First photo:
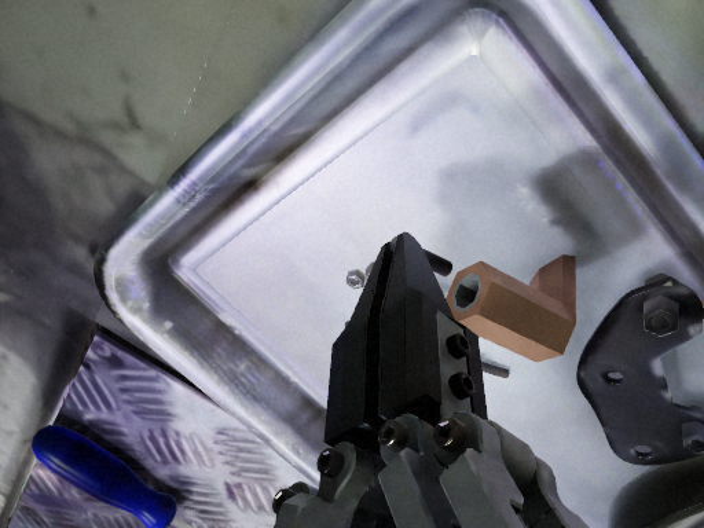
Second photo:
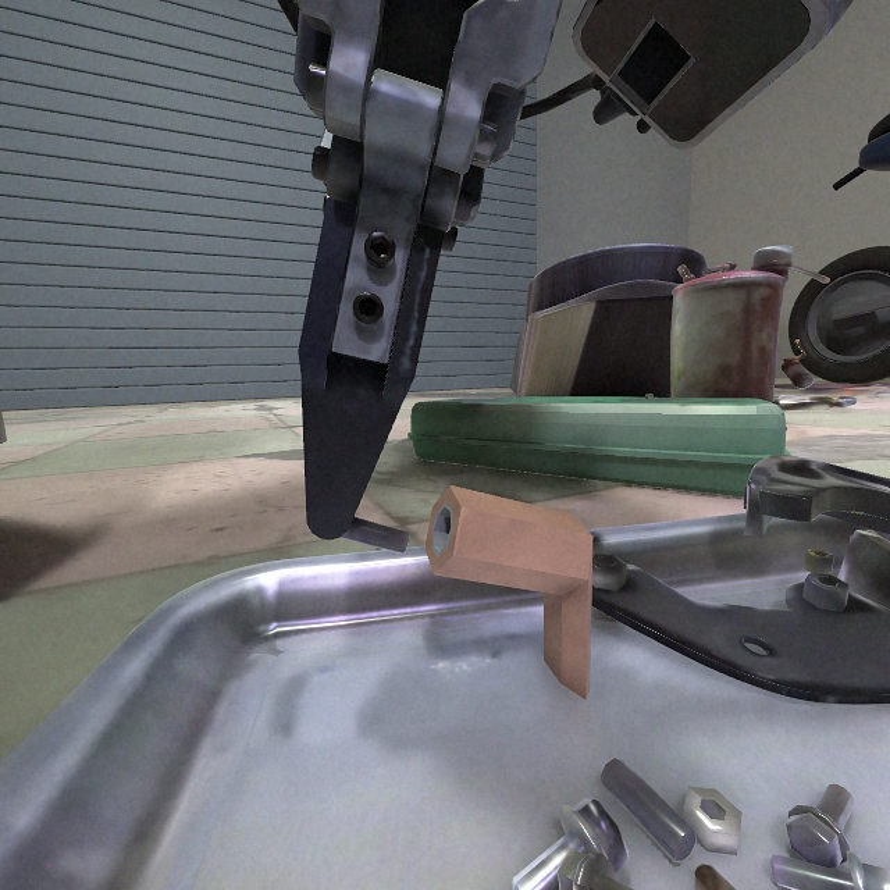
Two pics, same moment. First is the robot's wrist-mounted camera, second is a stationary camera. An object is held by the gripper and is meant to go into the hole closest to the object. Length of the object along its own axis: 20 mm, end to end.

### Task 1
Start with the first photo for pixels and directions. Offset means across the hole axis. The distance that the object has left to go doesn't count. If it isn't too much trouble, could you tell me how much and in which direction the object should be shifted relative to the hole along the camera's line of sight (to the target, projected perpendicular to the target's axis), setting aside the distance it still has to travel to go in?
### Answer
3.4 mm toward the camera

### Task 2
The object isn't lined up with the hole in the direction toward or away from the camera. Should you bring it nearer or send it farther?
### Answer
Nearer

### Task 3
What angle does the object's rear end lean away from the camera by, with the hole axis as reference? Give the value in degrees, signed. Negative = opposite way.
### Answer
-4.5

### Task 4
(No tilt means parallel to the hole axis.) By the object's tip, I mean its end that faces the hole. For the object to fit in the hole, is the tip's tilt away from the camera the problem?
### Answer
Yes

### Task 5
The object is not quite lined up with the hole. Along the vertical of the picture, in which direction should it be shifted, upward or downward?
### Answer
Downward

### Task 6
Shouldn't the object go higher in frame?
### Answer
No
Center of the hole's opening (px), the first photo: x=466, y=292
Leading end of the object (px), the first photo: x=447, y=269
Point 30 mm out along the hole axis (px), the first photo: x=382, y=250
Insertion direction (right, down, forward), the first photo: [0.82, 0.38, 0.43]
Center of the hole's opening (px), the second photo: x=441, y=528
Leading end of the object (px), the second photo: x=405, y=543
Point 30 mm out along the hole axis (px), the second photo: x=304, y=501
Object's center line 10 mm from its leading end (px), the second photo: x=361, y=531
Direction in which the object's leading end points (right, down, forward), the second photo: [0.90, 0.32, 0.31]
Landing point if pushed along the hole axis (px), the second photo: x=435, y=548
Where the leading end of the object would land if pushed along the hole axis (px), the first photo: x=465, y=278
